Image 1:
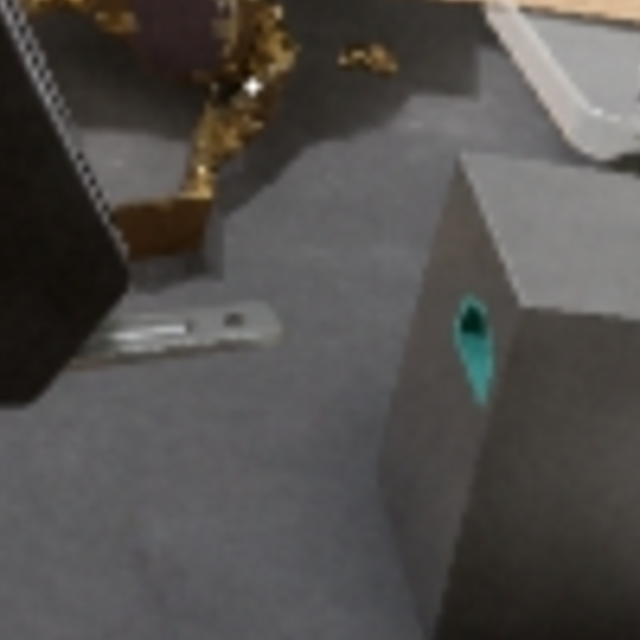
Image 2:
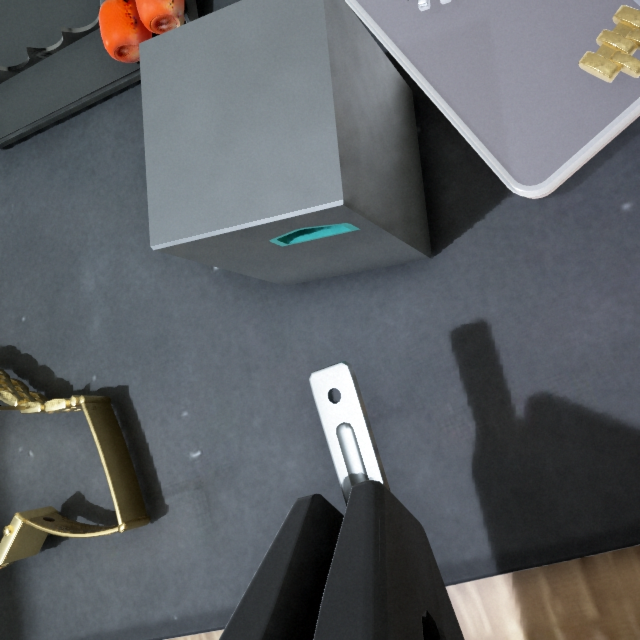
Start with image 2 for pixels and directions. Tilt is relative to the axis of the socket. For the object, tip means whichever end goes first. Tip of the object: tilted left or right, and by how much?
Left by 11°
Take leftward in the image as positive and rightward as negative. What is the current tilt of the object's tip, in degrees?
11°
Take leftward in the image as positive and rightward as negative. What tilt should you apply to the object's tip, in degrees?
-11°
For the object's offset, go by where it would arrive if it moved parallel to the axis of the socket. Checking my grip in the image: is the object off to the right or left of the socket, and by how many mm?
Right, 1 mm
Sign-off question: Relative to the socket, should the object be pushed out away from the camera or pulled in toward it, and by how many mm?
Out away from the camera, 2 mm
